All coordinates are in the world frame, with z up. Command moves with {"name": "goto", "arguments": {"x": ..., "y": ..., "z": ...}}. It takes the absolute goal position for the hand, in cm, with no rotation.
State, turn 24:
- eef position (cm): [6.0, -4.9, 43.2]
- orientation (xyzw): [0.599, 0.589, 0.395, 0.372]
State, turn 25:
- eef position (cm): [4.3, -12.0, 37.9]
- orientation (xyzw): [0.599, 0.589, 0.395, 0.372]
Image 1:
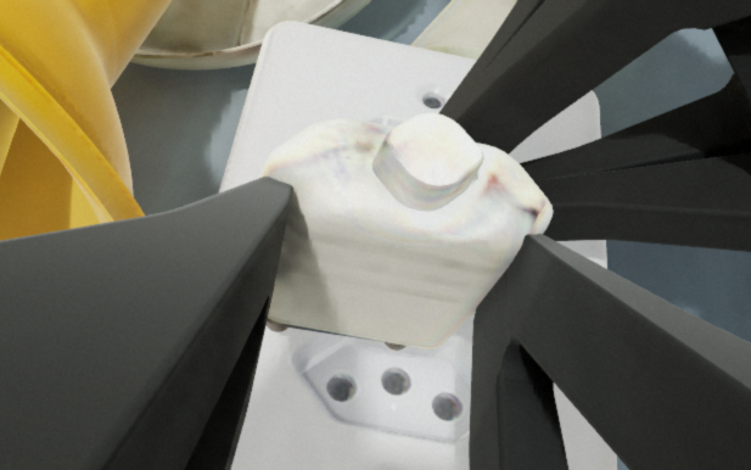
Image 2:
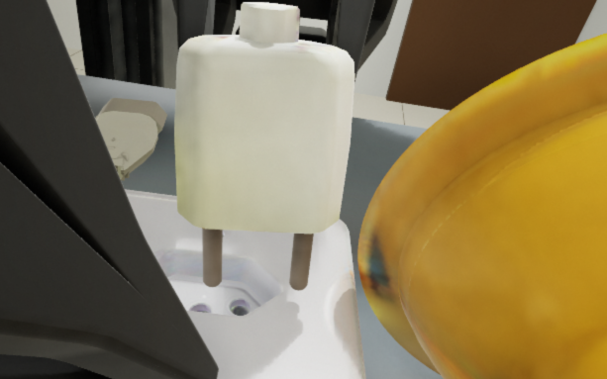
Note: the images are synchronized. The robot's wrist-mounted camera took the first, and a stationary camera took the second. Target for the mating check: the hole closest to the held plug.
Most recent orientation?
[0.599, 0.589, 0.395, 0.372]
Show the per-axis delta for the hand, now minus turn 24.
[-1.7, -7.1, -5.3]
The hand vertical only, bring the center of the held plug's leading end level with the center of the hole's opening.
{"name": "goto", "arguments": {"x": 4.3, "y": -12.0, "z": 37.5}}
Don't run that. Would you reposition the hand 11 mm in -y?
{"name": "goto", "arguments": {"x": 4.3, "y": -13.1, "z": 37.9}}
